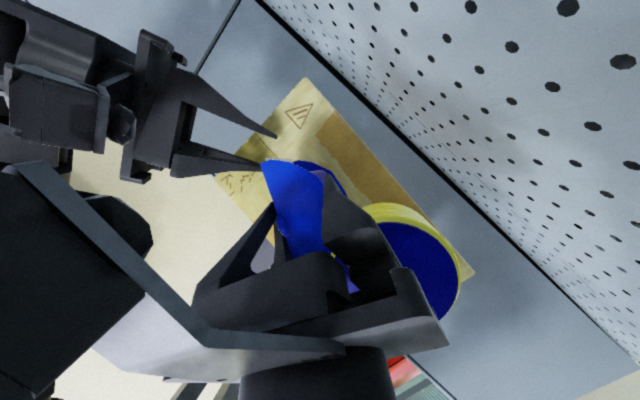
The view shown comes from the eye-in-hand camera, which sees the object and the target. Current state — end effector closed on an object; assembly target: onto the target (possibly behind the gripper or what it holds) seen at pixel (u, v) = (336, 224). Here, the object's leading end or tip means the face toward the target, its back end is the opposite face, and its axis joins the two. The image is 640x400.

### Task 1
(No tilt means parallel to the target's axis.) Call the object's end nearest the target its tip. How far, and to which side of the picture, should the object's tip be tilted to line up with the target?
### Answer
4° to the left
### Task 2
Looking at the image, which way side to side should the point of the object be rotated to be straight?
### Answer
Left
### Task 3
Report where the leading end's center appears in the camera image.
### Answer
(335, 230)
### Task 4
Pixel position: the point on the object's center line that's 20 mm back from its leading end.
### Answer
(331, 237)
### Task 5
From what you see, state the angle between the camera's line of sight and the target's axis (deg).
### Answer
19
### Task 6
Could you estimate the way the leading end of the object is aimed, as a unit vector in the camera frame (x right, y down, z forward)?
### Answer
[0.22, -0.18, 0.96]
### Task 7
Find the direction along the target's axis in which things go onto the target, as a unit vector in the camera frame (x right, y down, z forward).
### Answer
[0.17, -0.20, 0.97]
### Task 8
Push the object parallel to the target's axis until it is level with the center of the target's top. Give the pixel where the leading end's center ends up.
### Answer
(336, 224)
